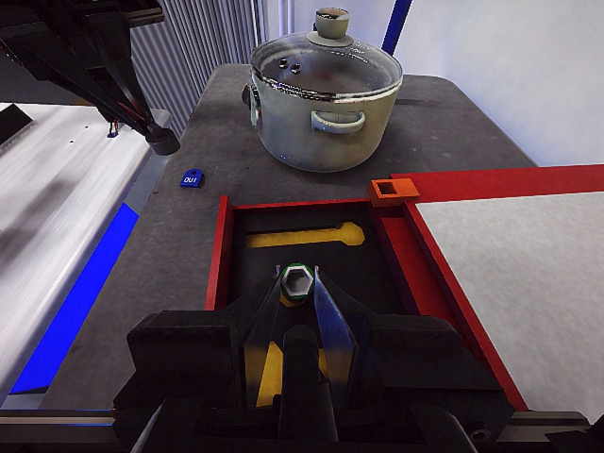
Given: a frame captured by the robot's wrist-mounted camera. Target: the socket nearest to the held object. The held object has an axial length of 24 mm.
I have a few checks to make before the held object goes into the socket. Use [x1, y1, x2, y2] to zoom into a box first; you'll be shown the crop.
[240, 240, 340, 340]
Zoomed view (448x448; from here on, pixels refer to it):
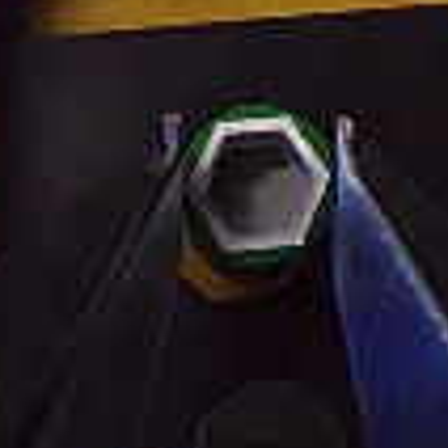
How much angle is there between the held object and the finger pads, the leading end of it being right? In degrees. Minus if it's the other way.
0
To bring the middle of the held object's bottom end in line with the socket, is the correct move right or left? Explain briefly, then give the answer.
Leading end at (254,212), socket at (235,221)
Gap along the axis ≈ 6.8 mm
Pushed straight in, it lands at (253,222)
Its miss has a component of 17.7 px right
Scale that way ≈ 5.9 px/mm
Offset = 17.7 / 5.9 = 3.0 mm
Final answer: left
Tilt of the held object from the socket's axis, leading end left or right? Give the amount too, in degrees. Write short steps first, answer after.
Leading end at (254,212)
20 mm back along its center line: (257,187)
If it were straight, that would be at (258,175)
The difference has a component of 0.6 px left
At about 7.03 px/mm, that's 0.6 / 7.03 = 0.1 mm
Its rear end leans asin(0.1 / 20) = 0° that way
Final answer: 0°
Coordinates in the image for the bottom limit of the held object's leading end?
(253,284)
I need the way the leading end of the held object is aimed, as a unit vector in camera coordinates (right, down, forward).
[-0.05, 0.46, 0.89]
